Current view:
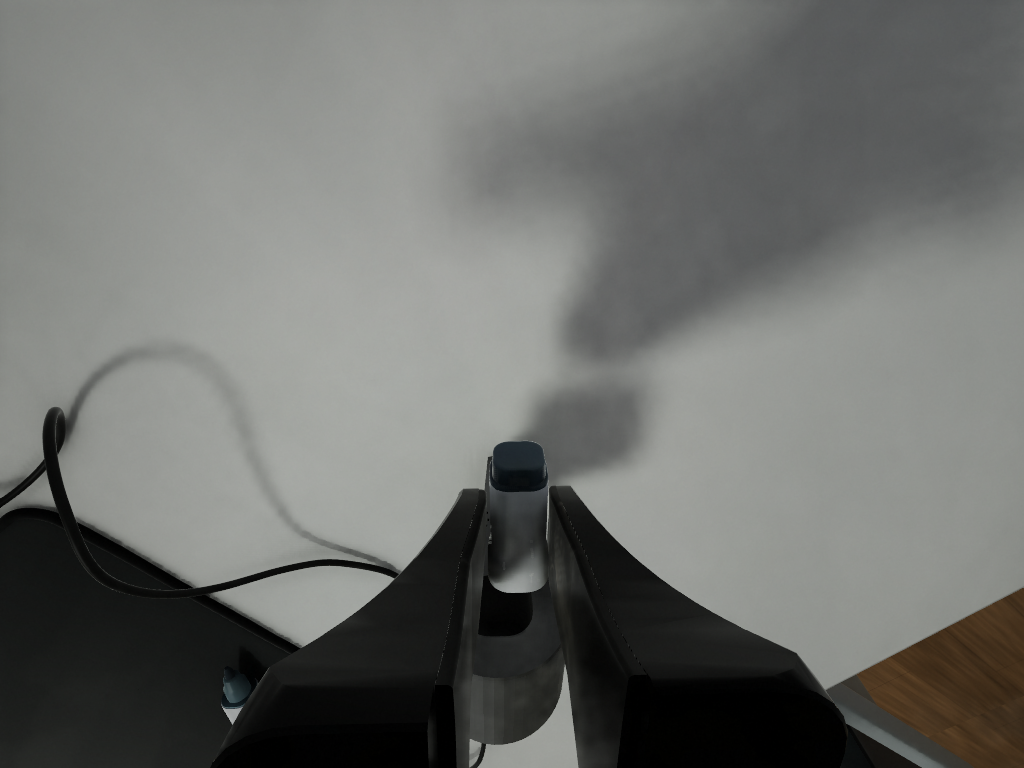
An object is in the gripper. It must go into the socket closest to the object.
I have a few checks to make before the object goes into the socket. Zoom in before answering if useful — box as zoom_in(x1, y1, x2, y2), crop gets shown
zoom_in(310, 440, 590, 720)
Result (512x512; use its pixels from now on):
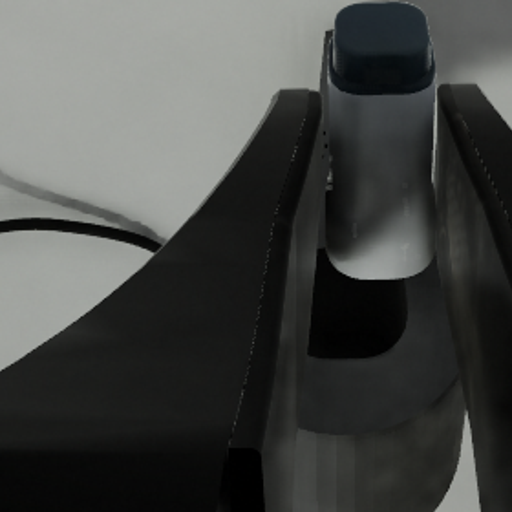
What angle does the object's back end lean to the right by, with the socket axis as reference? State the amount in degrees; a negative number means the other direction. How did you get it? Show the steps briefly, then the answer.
Leading end at (380,233)
30 mm back along its center line: (381,64)
If it were straight, that would be at (385,70)
The difference has a component of 4.5 px to the left
At about 7.94 px/mm, that's 4.5 / 7.94 = 0.6 mm
Its back end leans asin(0.6 / 30) = 1° that way, so its leading end points to the right
Final answer: -1
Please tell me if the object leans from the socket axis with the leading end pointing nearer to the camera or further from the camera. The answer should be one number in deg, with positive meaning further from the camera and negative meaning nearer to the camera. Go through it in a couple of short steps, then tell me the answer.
Leading end at (380,233)
30 mm back along its center line: (381,64)
If it were straight, that would be at (385,70)
The difference has a component of 5.8 px further from the camera
At about 5.25 px/mm, that's 5.8 / 5.25 = 1.1 mm
Its back end leans asin(1.1 / 30) = 2° that way, so its leading end points nearer to the camera
Final answer: -2
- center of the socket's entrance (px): (344,299)
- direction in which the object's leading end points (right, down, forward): [0.00, 0.89, 0.45]
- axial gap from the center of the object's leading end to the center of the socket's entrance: 14.7 mm
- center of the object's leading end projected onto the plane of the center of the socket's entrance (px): (377,299)
